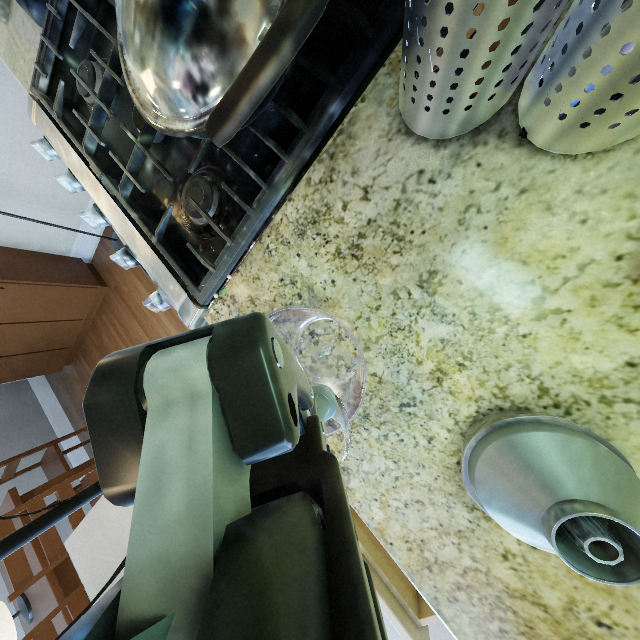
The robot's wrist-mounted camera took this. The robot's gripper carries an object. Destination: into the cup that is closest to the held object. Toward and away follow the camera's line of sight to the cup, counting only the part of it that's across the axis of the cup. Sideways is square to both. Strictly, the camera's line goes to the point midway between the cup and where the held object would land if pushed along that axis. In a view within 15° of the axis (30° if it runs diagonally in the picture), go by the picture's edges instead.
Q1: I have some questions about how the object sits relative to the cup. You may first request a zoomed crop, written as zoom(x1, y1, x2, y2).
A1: zoom(100, 160, 490, 550)
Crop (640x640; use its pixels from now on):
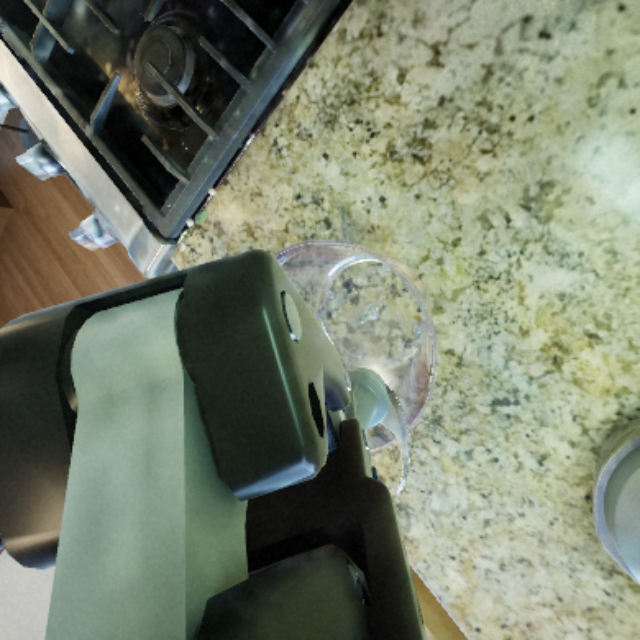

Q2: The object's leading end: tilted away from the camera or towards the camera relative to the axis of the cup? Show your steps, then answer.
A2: Leading end at [364, 391]
10 mm back along its center line: [360, 400]
If it were straight, that would be at [358, 400]
The difference has a component of 2.0 px towards the camera
At about 1.72 px/mm, that's 2.0 / 1.72 = 1.2 mm
Its back end leans asin(1.2 / 10) = 7° that way, so its leading end points away from the camera
Final answer: away

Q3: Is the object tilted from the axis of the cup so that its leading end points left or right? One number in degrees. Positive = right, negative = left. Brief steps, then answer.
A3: Leading end at [364, 391]
10 mm back along its center line: [360, 400]
If it were straight, that would be at [358, 400]
The difference has a component of 1.3 px right
At about 2.05 px/mm, that's 1.3 / 2.05 = 0.6 mm
Its back end leans asin(0.6 / 10) = 3° that way, so its leading end points left
Final answer: -3
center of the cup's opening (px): [324, 348]
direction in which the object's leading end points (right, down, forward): [0.20, -0.03, 0.98]
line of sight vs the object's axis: 27 degrees
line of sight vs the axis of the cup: 32 degrees
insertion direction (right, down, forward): [0.32, -0.08, 0.94]
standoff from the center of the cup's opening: 17.0 mm
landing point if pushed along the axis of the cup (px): [373, 377]
